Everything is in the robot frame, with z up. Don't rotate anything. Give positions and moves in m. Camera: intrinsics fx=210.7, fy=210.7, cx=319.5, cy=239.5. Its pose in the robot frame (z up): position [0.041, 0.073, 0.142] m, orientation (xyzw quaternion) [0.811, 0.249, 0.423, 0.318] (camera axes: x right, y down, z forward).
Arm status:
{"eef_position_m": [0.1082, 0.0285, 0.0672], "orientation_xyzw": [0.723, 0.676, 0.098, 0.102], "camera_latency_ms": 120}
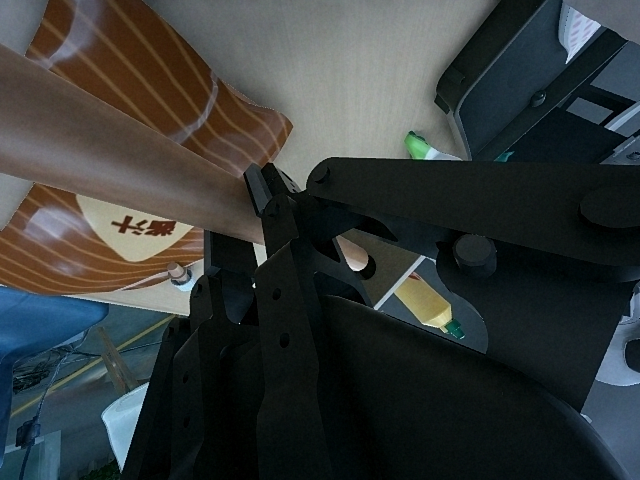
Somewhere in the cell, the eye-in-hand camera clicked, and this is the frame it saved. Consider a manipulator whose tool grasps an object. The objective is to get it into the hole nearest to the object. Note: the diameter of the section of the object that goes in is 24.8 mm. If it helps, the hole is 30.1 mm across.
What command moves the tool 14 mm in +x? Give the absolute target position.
[0.1222, 0.0285, 0.0672]

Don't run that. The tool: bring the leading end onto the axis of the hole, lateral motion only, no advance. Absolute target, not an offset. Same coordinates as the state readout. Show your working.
Now at [0.1082, 0.0285, 0.0672]
Move by [0.0000, -0.0064, 0.0039]
x: 0.1082 + 0.0000 = 0.1082
y: 0.0285 - 0.0064 = 0.0221
z: 0.0672 + 0.0039 = 0.0711
Answer: [0.1082, 0.0221, 0.0711]
